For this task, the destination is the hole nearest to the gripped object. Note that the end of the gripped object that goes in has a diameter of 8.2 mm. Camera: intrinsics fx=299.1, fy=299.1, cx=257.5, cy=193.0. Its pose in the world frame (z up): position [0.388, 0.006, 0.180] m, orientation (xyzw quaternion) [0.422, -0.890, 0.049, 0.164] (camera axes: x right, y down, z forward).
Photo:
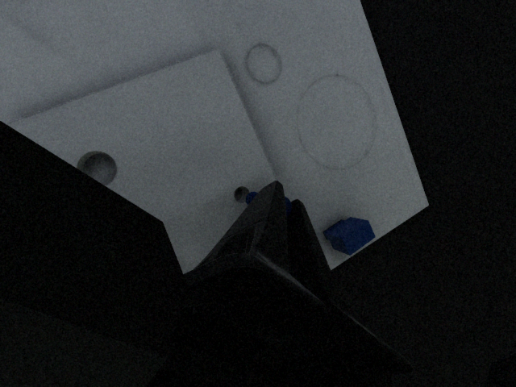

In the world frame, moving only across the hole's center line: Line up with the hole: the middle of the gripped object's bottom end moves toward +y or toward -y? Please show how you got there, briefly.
Move toward the bottom of the picture ≈ -1.1 mm, along [-0.63, 0.78, 0.00]
Move away from the viewer ≈ -4.6 mm, along [-0.78, -0.63, 0.00]
y: -1.1 × 0.78 + -4.6 × -0.63 = 2.0 mm
Final answer: +y

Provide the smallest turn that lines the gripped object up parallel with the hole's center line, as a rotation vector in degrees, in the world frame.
[-5, 12, 0]

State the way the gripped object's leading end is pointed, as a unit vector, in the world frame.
[0.22, 0.08, -0.97]

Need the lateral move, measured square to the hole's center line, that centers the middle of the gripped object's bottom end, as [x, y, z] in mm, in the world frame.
[4.2, 2.0, 0.0]

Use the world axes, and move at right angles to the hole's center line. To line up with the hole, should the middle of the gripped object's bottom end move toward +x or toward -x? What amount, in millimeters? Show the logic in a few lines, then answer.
Move toward the bottom of the picture ≈ -1.1 mm, along [-0.63, 0.78, 0.00]
Move away from the viewer ≈ -4.6 mm, along [-0.78, -0.63, 0.00]
x: -1.1 × -0.63 + -4.6 × -0.78 = 4.3 mm
Final answer: +x, 4.3 mm

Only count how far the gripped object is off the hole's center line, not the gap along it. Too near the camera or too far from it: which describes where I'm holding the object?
Too far from it.

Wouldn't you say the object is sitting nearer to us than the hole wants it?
No
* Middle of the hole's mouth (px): [242, 194]
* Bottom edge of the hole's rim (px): [240, 202]
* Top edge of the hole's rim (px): [243, 186]
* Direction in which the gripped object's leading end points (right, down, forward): [-0.51, -0.16, 0.84]
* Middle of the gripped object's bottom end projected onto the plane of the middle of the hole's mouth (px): [249, 198]
